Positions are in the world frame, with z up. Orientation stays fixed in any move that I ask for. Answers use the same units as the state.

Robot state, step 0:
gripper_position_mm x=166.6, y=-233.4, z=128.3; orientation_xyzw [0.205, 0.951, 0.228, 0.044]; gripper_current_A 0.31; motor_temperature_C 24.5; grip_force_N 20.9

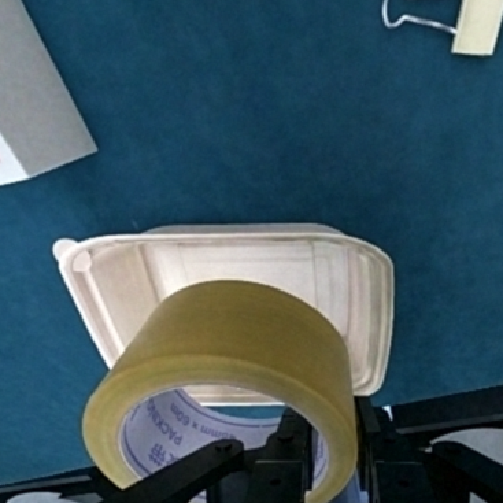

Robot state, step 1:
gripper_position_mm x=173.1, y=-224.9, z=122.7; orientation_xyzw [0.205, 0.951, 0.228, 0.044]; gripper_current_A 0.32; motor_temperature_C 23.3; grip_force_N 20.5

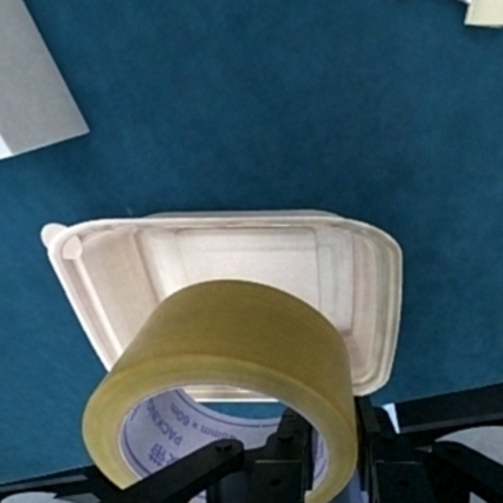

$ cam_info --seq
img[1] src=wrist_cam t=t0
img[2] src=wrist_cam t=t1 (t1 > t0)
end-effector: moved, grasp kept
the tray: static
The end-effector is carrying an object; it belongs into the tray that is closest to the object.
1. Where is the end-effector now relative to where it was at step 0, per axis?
x=6.5, y=8.5, z=-5.6

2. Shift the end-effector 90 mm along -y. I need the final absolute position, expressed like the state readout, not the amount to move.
x=173.1, y=-314.9, z=122.7

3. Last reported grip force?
20.5 N

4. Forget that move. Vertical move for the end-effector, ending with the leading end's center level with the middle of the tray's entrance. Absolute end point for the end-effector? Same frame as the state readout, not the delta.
x=173.1, y=-224.9, z=83.3
